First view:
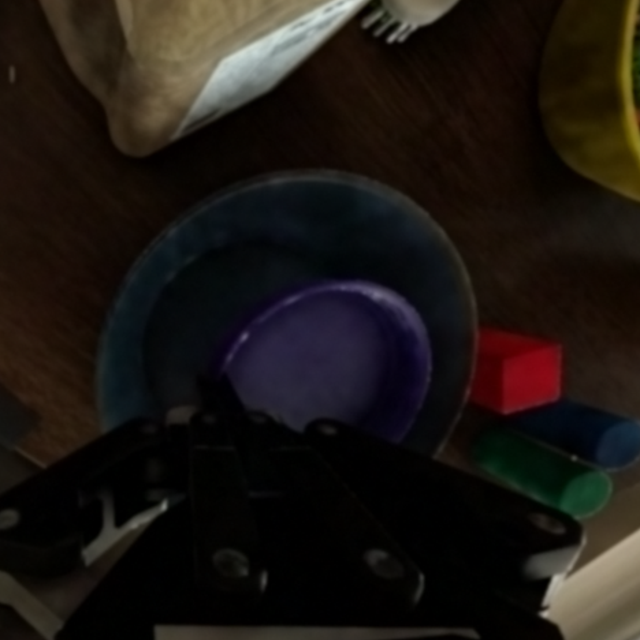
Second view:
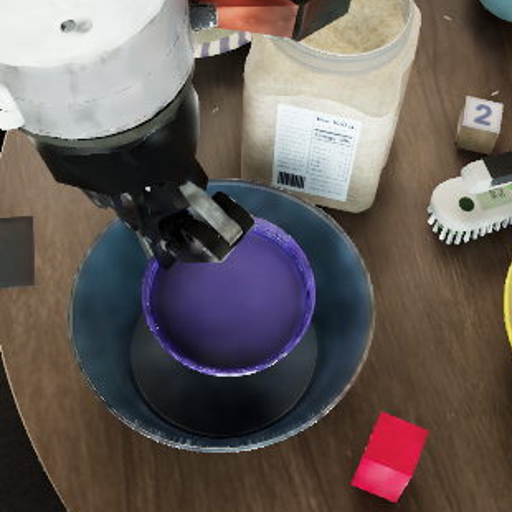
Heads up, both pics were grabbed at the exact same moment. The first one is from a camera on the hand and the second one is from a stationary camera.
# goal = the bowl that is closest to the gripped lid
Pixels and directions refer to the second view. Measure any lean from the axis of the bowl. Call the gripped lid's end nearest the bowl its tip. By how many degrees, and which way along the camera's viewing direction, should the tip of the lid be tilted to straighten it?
8.5° toward the camera
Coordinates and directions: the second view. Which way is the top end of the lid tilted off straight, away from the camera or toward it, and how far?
Toward the camera, 8.5 degrees
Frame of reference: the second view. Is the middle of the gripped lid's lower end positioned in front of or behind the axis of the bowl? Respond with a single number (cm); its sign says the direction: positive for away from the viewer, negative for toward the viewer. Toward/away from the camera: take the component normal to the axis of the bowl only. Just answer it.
0.02
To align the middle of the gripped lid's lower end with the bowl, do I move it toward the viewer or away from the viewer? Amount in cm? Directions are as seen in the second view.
Toward, 0.02 cm
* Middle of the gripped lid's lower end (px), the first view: (301, 384)
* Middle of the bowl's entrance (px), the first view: (287, 382)
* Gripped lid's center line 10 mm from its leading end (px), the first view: (314, 394)
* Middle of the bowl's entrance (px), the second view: (225, 306)
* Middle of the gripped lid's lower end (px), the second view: (229, 299)
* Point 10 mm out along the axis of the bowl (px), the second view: (225, 299)
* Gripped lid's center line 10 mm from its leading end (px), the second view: (230, 294)
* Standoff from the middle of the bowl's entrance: 0.91 cm
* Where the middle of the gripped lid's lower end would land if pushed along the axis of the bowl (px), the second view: (229, 306)
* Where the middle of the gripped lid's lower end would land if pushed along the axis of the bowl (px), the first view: (292, 378)
